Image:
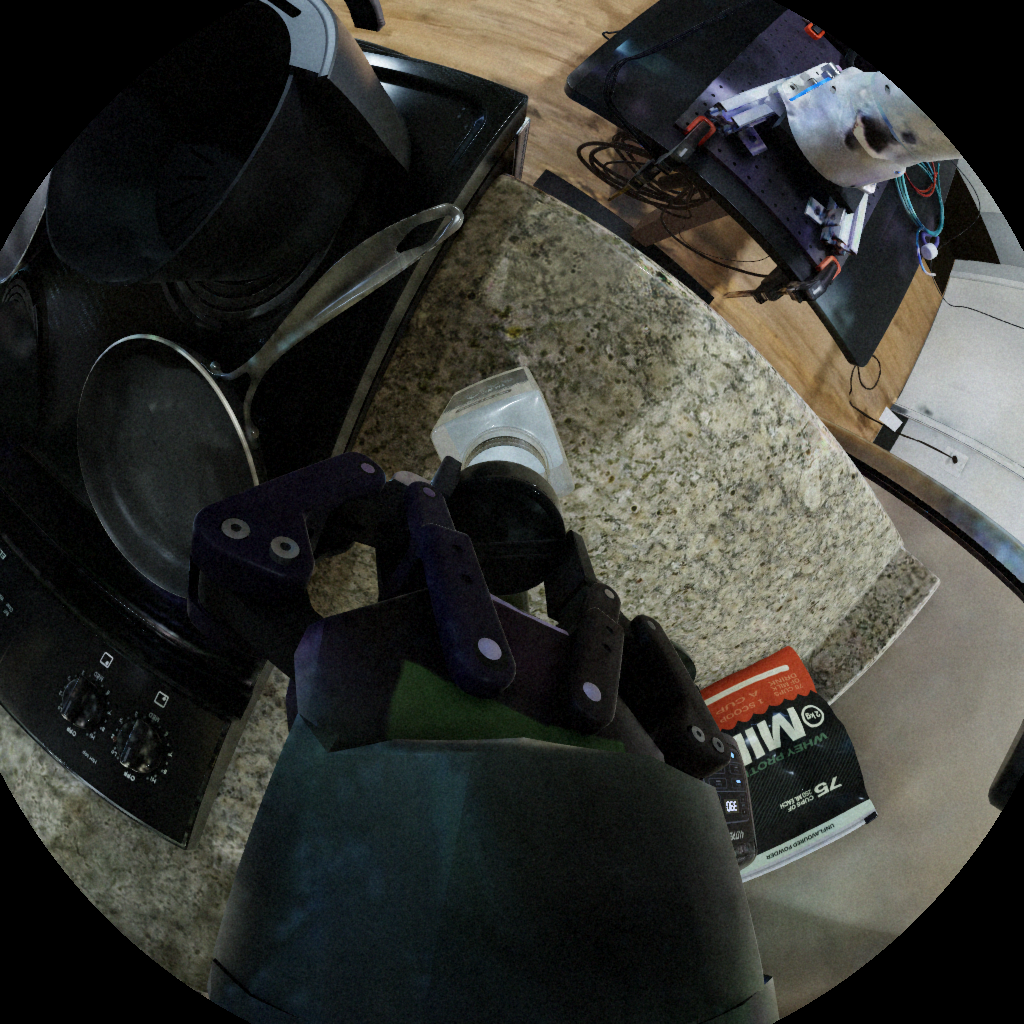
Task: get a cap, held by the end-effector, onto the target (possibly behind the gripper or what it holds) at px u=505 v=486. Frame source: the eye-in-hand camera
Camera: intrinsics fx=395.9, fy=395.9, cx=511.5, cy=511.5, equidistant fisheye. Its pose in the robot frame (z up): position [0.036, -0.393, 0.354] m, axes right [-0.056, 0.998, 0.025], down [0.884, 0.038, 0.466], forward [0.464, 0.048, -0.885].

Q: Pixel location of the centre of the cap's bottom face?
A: (498, 519)
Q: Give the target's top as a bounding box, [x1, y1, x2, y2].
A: [459, 443, 550, 526]
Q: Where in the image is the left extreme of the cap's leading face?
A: (436, 518)
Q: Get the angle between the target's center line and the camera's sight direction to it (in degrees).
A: 24.1 degrees
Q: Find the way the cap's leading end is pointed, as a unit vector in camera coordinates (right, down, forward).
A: [0.02, -0.46, 0.89]
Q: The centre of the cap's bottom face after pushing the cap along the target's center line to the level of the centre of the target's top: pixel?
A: (499, 480)
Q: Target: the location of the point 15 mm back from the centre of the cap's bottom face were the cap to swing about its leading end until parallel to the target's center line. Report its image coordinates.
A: (498, 537)
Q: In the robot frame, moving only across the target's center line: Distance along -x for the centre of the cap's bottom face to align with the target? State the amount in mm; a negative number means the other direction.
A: -3.3
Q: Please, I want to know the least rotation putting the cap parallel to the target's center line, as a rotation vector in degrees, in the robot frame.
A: [-3, 0, 0]
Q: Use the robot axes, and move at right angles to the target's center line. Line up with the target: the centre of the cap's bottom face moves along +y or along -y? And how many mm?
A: +y, 3.4 mm
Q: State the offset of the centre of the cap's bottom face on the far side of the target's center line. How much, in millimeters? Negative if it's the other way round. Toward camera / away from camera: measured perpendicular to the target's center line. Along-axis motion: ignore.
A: -3.4
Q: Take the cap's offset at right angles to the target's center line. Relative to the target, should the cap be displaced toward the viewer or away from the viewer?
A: Away from the viewer
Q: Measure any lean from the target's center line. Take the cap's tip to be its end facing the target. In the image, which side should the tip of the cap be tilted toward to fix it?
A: Left
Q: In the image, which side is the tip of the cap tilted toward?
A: Right
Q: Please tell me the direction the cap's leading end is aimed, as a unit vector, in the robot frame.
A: [0.01, 0.05, -1.00]
